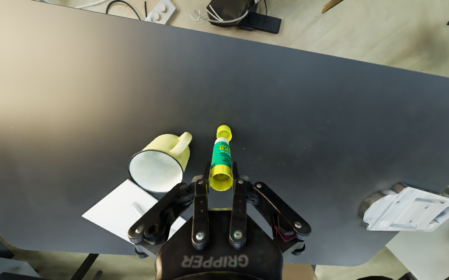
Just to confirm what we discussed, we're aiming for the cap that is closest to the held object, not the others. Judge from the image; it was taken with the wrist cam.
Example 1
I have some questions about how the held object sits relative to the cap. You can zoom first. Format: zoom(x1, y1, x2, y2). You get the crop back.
zoom(170, 90, 270, 190)
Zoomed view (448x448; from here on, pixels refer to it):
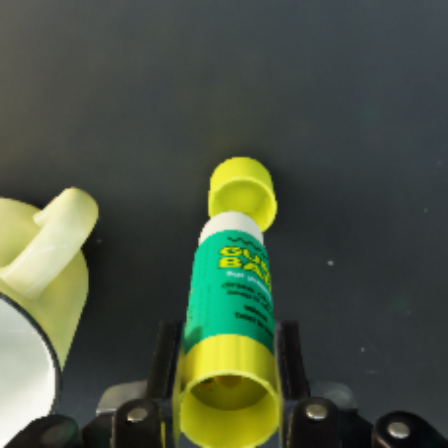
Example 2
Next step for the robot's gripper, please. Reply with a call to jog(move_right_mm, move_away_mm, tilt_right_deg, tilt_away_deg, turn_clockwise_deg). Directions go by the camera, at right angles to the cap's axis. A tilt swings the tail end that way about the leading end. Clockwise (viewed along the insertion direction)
jog(5.2, -6.8, 1, 0, 0)
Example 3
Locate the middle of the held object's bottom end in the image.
[231, 236]
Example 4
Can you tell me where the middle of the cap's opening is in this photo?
[242, 208]
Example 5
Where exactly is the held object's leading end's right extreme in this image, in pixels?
[260, 236]
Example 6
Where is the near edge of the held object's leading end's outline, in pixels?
[230, 210]
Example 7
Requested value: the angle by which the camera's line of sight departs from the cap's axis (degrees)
23°
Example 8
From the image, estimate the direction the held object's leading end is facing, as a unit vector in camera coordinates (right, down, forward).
[-0.01, -0.42, 0.91]
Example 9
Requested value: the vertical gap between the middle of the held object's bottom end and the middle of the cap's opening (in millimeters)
15.3 mm
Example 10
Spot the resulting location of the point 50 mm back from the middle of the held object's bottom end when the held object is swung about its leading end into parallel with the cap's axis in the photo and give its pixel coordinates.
[232, 297]
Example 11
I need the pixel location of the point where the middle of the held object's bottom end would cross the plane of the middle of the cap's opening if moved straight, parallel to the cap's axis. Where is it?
[231, 222]
